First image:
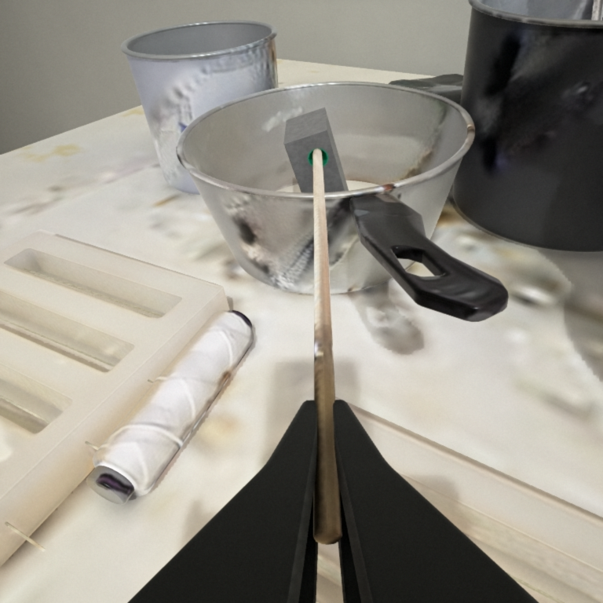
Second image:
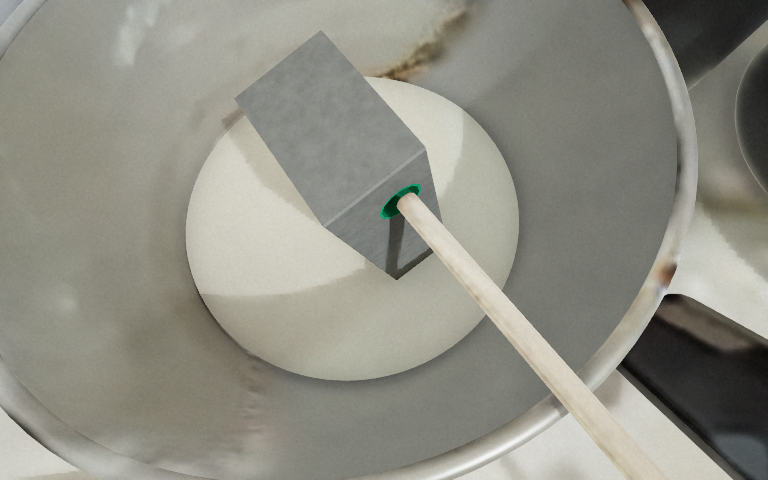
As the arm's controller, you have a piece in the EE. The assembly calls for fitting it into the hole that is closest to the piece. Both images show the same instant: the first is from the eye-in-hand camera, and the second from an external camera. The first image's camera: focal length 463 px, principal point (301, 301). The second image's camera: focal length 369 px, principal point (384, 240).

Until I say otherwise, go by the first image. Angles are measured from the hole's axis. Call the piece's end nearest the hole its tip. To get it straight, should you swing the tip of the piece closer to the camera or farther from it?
closer
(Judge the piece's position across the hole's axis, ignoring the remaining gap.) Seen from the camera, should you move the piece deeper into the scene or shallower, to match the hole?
Deeper
